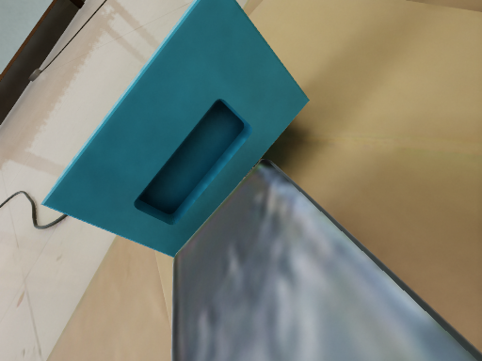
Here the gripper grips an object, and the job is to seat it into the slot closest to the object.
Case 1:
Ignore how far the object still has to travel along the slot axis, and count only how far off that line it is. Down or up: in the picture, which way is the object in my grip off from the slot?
down
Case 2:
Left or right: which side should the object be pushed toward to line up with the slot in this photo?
left
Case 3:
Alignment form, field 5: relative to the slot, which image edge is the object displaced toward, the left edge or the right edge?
Right edge
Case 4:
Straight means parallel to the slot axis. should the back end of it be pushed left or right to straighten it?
right
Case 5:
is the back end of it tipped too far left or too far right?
left
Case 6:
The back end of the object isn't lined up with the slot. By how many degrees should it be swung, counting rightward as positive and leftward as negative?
+8°
